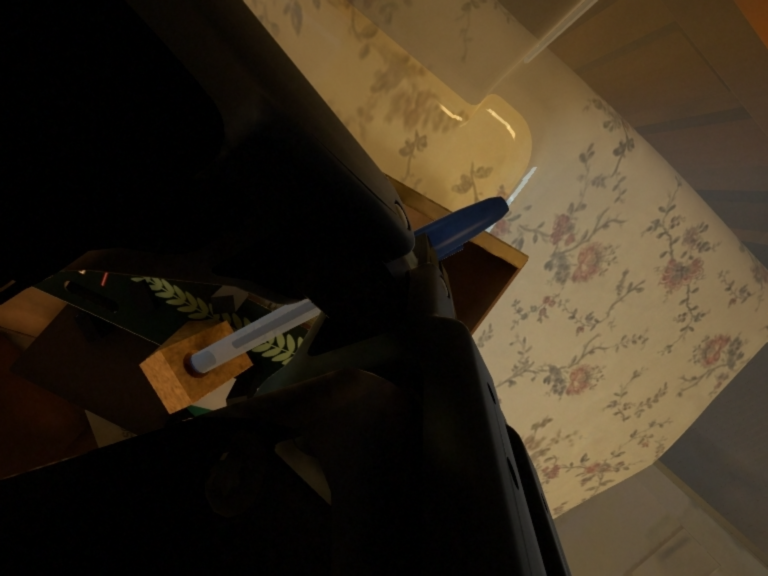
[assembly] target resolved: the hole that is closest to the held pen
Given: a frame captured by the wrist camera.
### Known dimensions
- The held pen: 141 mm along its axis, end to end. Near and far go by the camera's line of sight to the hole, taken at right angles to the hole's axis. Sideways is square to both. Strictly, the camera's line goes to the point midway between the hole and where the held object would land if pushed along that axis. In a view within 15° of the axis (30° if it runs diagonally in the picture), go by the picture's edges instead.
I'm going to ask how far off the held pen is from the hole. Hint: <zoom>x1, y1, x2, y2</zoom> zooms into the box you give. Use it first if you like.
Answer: <zoom>150, 320, 250, 420</zoom>
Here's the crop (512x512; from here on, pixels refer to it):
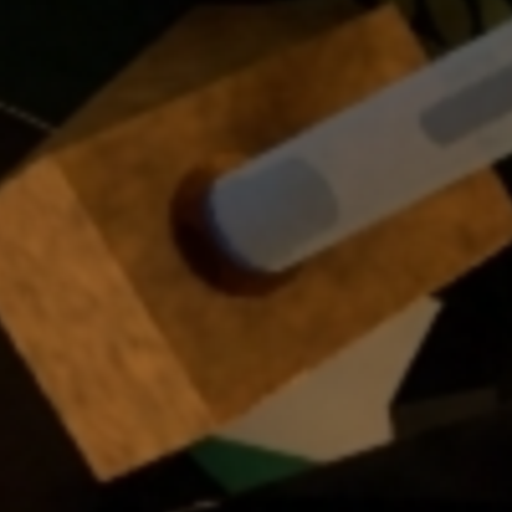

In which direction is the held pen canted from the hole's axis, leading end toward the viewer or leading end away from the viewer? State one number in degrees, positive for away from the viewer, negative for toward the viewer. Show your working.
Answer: If it were straight, the held pen would be seen about 25° from end-on
It's seen about 40° from end-on
Its back end leans 40 - 25 = 15° away from the viewer, so its leading end points toward the viewer
Answer: -15

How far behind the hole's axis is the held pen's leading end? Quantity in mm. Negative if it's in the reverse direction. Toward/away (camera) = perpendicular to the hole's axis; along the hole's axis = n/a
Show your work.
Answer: Leading end at (235, 230), hole at (242, 225)
Gap along the axis ≈ 3.1 mm
Pushed straight in, it lands at (219, 239)
Its miss has a component of 26.7 px toward the viewer
Scale that way ≈ 12.35 px/mm
Offset = 26.7 / 12.35 = 2.2 mm
Answer: -2.2

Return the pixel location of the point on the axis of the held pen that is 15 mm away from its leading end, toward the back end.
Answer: (359, 166)

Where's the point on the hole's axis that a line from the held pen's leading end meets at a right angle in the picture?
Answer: (258, 215)

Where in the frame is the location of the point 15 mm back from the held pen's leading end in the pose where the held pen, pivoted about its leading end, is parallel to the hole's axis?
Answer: (317, 182)
